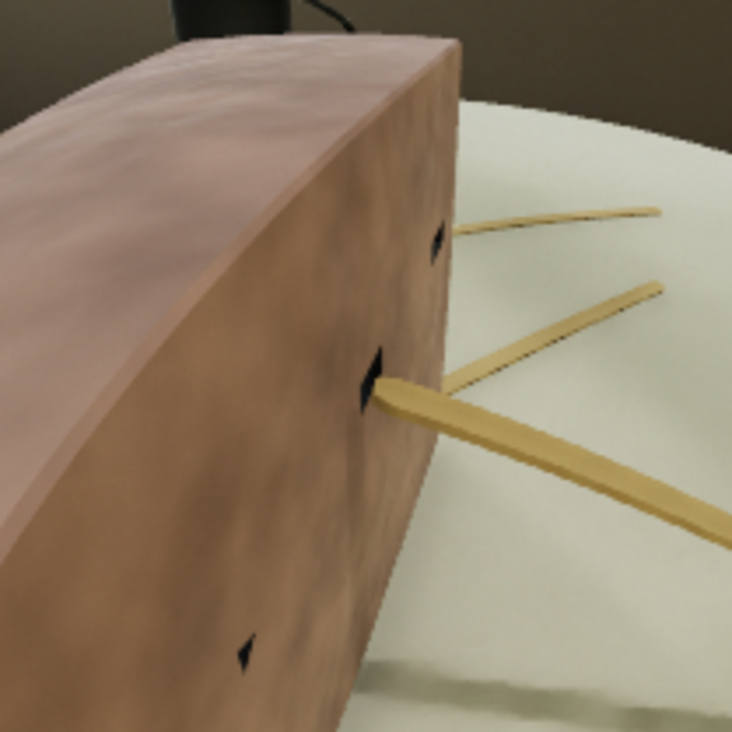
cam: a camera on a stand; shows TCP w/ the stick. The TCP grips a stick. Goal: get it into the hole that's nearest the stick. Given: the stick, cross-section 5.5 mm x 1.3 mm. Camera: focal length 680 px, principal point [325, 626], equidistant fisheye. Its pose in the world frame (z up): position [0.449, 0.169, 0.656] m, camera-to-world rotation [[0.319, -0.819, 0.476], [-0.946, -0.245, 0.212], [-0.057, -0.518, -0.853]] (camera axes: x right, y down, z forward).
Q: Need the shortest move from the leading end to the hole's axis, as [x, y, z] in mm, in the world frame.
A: [7.6, 0.0, -4.7]

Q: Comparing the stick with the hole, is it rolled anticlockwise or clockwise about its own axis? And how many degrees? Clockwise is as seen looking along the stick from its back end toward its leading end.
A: Hard to tell from this view: somewhere between 15° clockwise and 17° anticlockwise. A closer look or another angle would help.

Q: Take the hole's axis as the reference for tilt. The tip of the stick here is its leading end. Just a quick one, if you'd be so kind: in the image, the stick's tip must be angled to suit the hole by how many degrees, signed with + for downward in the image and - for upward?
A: +8°

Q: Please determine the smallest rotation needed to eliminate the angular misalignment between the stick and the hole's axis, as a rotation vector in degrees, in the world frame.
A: [-16, 0, -6]

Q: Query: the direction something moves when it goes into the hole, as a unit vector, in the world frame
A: [0.00, 1.00, 0.00]

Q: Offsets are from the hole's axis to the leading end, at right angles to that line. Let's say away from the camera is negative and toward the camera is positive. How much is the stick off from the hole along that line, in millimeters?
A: +8.9 mm

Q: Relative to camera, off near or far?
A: Near

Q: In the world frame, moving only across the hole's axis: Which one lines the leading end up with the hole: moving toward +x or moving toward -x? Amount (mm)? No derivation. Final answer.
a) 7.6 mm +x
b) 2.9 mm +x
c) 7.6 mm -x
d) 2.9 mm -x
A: a

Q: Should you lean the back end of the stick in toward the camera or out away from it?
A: toward

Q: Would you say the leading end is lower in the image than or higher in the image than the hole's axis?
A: lower

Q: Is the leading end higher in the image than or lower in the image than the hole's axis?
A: lower

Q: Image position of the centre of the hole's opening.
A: [372, 378]

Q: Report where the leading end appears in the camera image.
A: [373, 389]

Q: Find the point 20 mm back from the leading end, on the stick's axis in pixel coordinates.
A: [548, 452]

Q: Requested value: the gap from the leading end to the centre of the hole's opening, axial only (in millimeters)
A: 2.3 mm

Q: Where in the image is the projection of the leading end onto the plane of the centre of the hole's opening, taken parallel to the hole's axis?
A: [351, 386]
